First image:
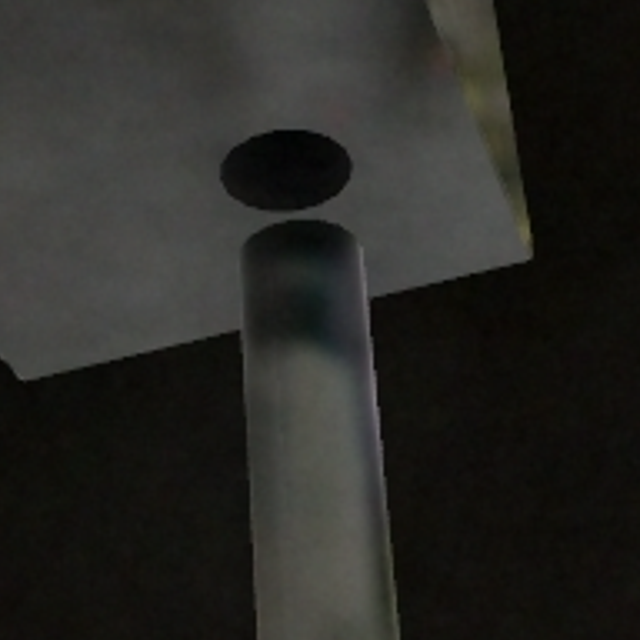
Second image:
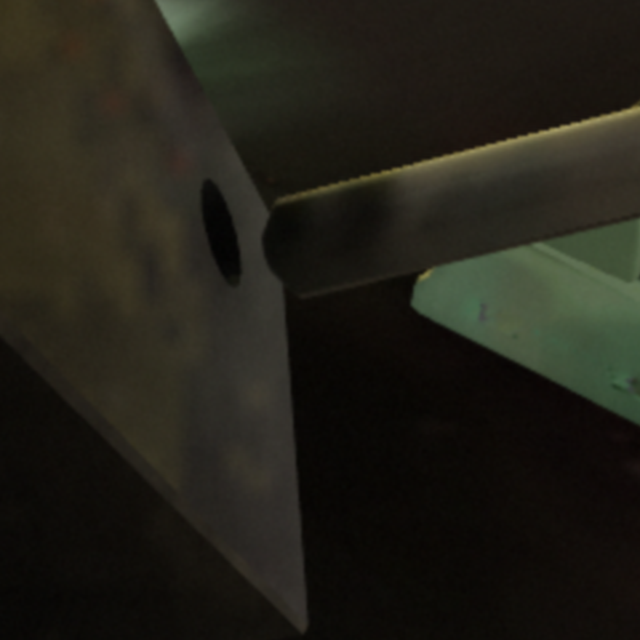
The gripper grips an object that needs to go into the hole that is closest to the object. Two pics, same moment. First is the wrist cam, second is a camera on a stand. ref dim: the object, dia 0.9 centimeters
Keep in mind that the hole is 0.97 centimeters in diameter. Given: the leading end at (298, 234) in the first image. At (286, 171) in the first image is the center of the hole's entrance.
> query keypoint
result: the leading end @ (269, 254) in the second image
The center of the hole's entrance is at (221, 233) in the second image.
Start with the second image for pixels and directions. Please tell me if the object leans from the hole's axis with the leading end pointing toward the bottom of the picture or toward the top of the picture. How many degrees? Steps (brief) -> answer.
Leading end at (269, 254)
30 mm back along its center line: (601, 172)
If it were straight, that would be at (601, 172)
The difference has a component of 0.2 px toward the top of the picture
At about 11.73 px/mm, that's 0.2 / 11.73 = 0.0 mm
Its tail end leans asin(0.0 / 30) = 0° that way
Final answer: 0 degrees
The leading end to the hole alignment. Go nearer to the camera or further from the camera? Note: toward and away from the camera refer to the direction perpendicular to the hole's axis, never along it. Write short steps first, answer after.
The second image: leading end at (269, 254), hole at (221, 233)
The first image: leading end at (298, 234), hole at (286, 171)
Let g be the gap along the axis, d the offset away from the second image's camera, and s the offset downward in the second image
s ≈ 2.8 mm
In the second image it looks 3.6 mm out along the axis: 0.97 g + 0.26 d = 3.6
In the first image it looks 0.5 mm across the axis (right is positive): 0.83 d - 0.55 s = 0.5
Solving: g = 3.1 mm, d = 2.5 mm
Final answer: nearer
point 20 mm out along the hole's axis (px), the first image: (304, 404)
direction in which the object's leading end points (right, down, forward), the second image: [-0.96, 0.22, 0.15]
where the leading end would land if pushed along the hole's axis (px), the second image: (236, 262)
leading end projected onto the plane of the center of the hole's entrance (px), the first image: (295, 201)
